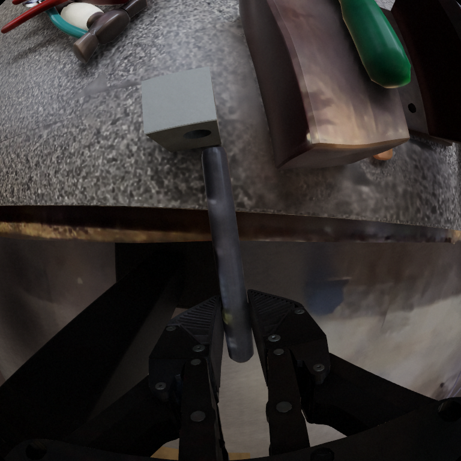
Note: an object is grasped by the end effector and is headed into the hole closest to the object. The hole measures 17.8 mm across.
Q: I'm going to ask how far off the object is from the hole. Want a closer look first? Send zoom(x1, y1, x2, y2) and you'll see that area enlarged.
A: zoom(100, 90, 260, 250)
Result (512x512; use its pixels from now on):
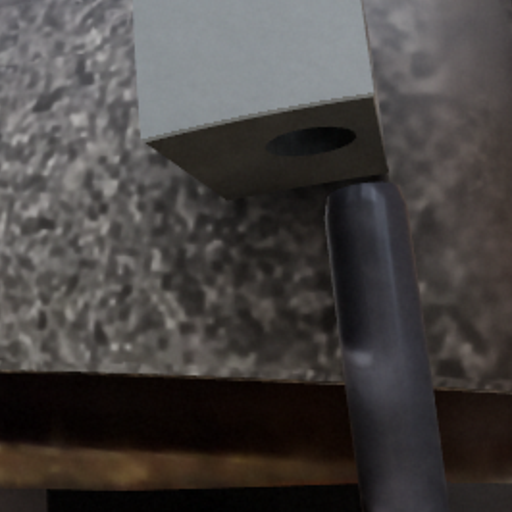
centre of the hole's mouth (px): [310, 142]
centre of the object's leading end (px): [363, 192]
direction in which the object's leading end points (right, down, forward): [-0.13, -0.99, -0.08]
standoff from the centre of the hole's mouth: 11.9 mm
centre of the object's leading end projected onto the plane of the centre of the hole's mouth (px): [355, 134]
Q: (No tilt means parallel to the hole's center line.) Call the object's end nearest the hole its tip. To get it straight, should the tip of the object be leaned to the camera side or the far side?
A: Lean it 4° to the camera side.
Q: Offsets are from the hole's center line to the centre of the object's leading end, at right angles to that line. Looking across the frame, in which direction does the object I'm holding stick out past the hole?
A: To the right.
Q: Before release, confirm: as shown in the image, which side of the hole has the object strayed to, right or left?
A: Right
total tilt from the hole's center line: 4°
